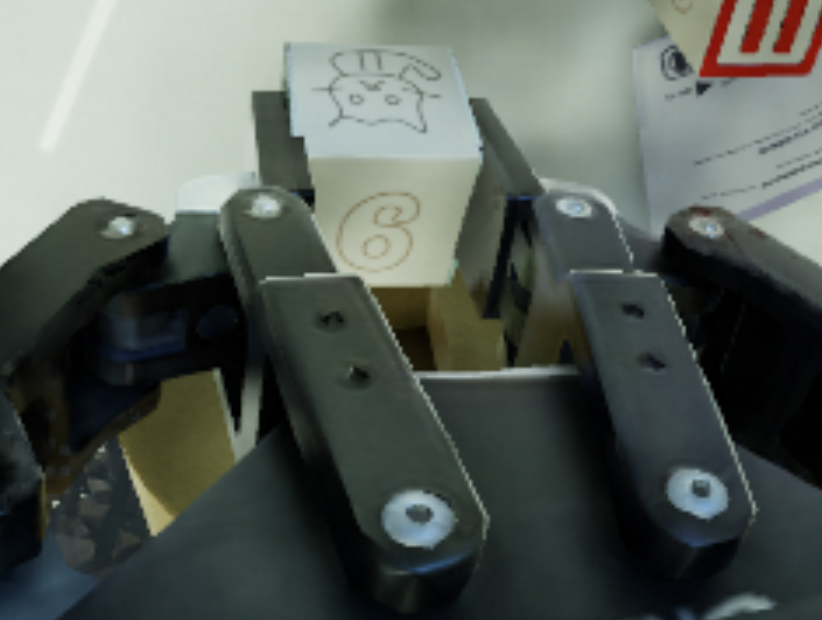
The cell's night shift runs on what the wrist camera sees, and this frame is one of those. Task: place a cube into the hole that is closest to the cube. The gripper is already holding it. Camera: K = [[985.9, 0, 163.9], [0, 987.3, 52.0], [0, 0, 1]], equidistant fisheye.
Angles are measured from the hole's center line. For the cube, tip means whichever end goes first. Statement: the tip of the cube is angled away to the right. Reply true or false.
false

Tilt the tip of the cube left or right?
Right

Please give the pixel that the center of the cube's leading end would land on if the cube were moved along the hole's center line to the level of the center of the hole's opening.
x=358, y=308

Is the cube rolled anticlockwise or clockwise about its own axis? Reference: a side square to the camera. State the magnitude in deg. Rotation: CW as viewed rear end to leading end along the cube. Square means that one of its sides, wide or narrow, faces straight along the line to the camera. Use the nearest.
13° anticlockwise

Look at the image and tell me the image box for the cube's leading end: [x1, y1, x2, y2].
[272, 168, 450, 287]

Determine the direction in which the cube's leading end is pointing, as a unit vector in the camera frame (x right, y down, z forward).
[0.00, 0.82, 0.58]

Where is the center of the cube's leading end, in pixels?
x=357, y=225

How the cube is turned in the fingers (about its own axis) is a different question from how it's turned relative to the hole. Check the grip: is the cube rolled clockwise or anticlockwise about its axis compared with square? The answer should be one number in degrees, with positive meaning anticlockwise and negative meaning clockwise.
-1

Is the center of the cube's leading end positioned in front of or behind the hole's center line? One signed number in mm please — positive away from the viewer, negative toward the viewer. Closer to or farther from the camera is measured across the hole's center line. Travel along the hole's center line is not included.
9.7

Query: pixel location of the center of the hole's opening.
x=359, y=347

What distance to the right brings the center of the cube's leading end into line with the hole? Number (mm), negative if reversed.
0.2

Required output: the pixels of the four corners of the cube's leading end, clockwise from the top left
x=272, y=168, x=425, y=170, x=450, y=287, x=278, y=286

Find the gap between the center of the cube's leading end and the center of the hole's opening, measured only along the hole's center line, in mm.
23.8

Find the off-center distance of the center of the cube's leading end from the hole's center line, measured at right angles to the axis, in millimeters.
9.7
